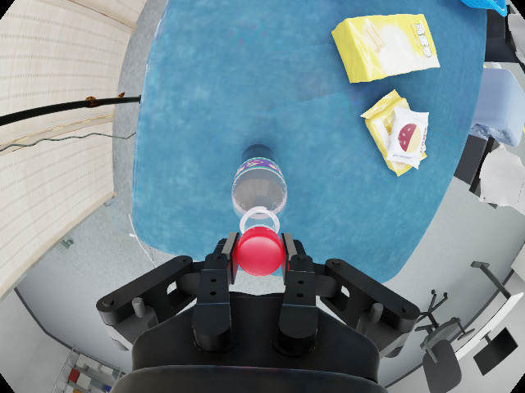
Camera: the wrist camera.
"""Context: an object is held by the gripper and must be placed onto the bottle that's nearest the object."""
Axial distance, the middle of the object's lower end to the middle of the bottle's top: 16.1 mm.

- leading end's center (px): (259, 247)
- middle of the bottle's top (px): (259, 237)
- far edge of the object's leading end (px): (260, 267)
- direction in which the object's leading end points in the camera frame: [-0.01, -0.12, 0.99]
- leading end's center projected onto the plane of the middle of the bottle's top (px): (259, 234)
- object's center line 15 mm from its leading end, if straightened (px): (260, 261)

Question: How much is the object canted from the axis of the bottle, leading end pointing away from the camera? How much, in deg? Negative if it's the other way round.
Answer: 17.7

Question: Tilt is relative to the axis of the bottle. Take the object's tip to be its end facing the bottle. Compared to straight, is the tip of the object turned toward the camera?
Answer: No

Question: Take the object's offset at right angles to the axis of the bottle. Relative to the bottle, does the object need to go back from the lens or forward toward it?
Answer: Back from the lens, 3 mm.
